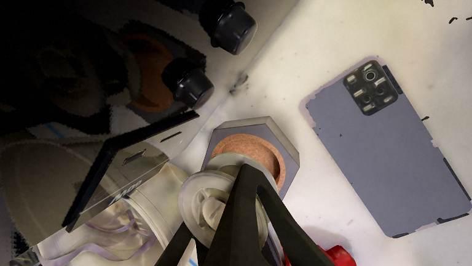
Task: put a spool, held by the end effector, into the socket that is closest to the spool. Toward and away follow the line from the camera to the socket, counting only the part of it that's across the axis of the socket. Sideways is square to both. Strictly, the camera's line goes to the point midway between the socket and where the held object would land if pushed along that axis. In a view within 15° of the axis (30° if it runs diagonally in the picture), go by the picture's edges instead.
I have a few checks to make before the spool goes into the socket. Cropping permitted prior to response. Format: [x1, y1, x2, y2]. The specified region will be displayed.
[160, 96, 330, 266]
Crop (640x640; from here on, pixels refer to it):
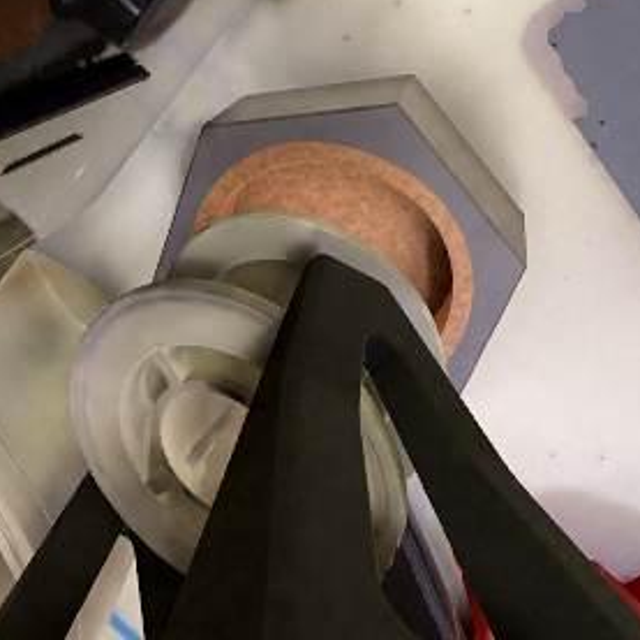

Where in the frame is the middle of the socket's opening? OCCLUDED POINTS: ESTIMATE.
(324, 278)

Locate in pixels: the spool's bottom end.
(295, 354)

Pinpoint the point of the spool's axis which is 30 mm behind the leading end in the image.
(216, 448)

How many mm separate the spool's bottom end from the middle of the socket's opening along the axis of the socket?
38.6 mm

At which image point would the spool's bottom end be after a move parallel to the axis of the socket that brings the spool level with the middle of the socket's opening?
(335, 268)

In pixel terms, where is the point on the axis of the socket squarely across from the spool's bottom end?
(281, 366)

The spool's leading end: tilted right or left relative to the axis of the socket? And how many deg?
Right, 9°

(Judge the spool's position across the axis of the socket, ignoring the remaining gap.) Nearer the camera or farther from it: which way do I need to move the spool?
Farther from it.

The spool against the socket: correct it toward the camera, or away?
away

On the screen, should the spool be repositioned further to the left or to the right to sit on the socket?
It should be repositioned further to the left.

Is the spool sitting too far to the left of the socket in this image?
No

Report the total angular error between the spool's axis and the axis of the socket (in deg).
10°
